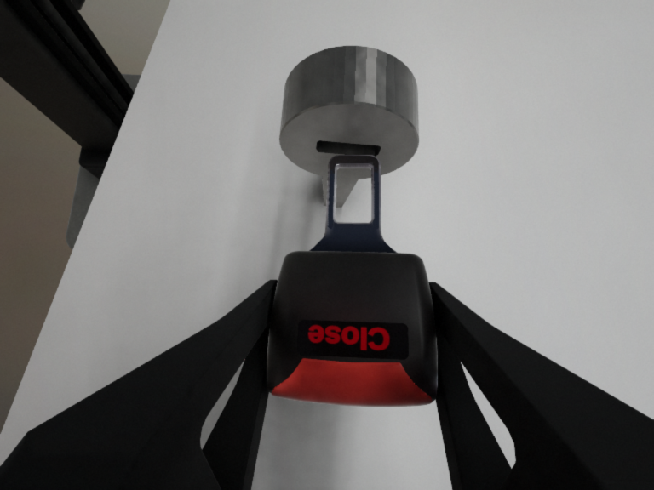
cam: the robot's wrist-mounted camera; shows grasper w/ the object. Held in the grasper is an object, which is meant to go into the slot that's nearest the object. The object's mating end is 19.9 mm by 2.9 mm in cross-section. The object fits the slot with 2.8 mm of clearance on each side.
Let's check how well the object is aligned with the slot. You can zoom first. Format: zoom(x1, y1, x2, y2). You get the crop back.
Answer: zoom(190, 110, 450, 370)
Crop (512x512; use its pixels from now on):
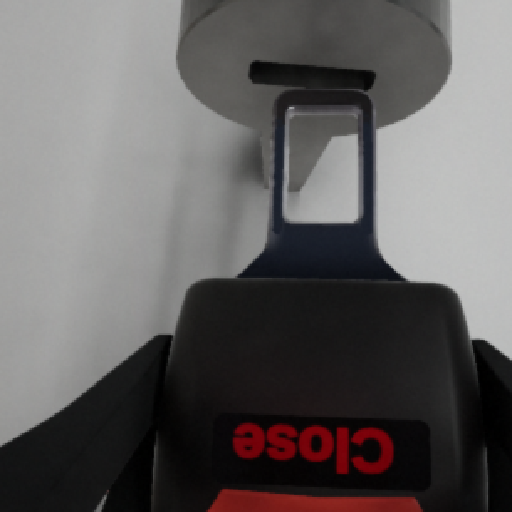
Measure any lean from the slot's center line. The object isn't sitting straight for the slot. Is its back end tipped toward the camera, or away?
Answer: Toward
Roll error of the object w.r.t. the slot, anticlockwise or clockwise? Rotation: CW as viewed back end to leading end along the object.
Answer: Anticlockwise
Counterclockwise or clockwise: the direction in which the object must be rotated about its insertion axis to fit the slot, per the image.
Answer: clockwise
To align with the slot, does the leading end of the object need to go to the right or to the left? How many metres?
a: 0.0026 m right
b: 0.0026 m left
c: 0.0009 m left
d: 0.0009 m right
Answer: b
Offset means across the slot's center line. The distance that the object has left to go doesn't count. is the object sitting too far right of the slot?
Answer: yes
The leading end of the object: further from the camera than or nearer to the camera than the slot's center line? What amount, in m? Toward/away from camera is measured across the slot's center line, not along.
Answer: 0.0035 m nearer
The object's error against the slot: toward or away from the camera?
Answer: Toward
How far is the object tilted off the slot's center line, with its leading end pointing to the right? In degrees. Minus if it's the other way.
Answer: -1
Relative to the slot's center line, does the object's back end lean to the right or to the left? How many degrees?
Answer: 1 deg right
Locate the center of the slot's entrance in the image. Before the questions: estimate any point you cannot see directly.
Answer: (311,77)
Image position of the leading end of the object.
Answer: (324,91)
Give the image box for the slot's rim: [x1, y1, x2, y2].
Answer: [248, 61, 375, 92]
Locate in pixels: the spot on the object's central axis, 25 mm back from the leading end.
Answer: (322,208)
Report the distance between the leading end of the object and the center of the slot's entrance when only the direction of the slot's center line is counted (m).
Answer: 0.0051
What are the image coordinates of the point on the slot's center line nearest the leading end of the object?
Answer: (310,100)
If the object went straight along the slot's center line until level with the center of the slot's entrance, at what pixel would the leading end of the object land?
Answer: (325,68)
